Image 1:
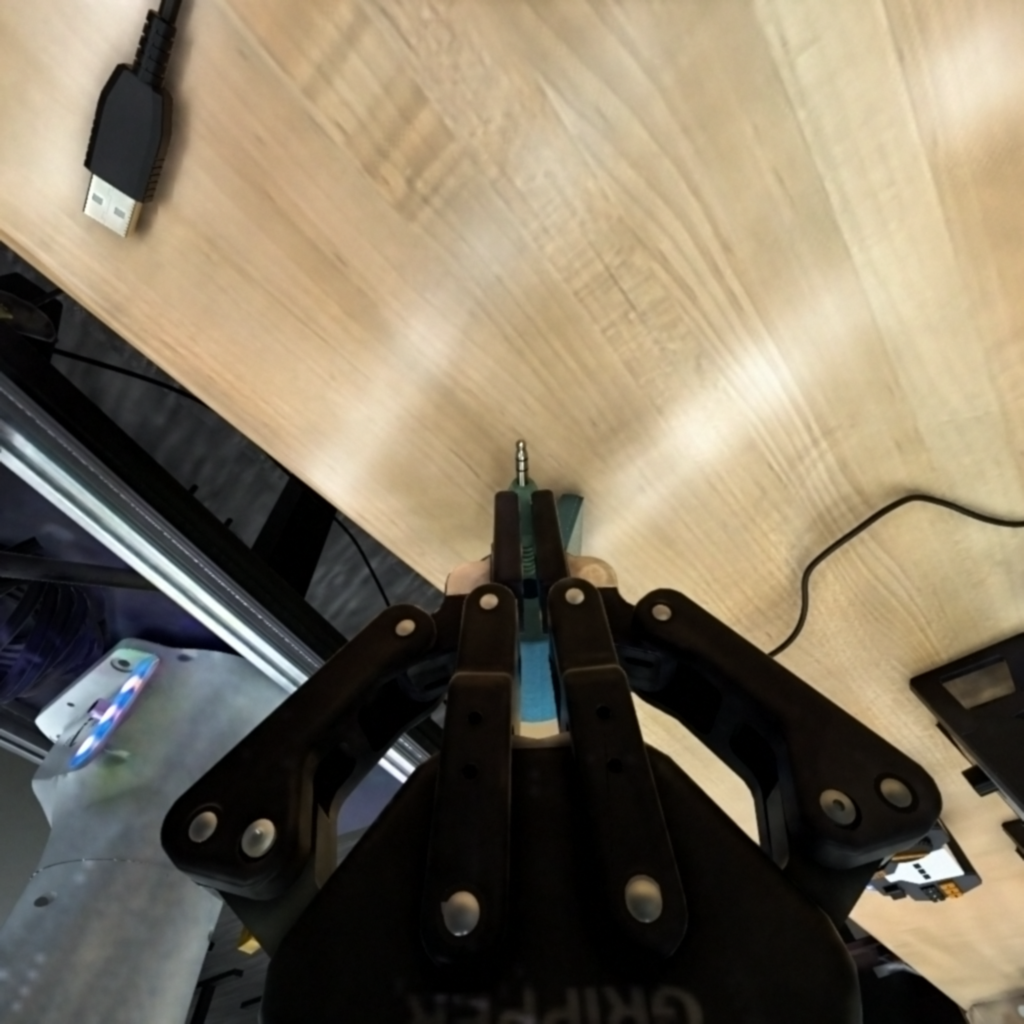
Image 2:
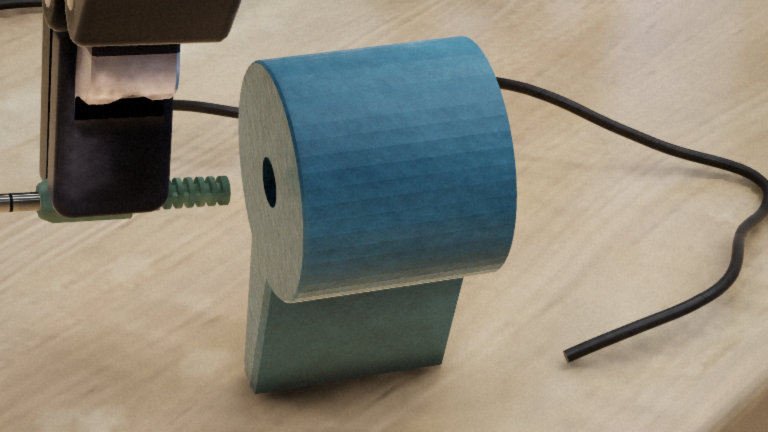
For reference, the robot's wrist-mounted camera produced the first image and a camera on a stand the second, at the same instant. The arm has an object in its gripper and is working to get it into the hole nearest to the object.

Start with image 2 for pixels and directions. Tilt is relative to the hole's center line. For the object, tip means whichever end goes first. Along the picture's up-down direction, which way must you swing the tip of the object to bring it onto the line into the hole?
Upward

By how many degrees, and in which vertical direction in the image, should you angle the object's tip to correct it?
4° up

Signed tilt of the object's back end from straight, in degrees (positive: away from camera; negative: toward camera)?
-3°

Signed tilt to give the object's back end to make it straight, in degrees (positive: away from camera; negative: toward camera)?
+3°

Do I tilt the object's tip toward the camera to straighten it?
Yes.
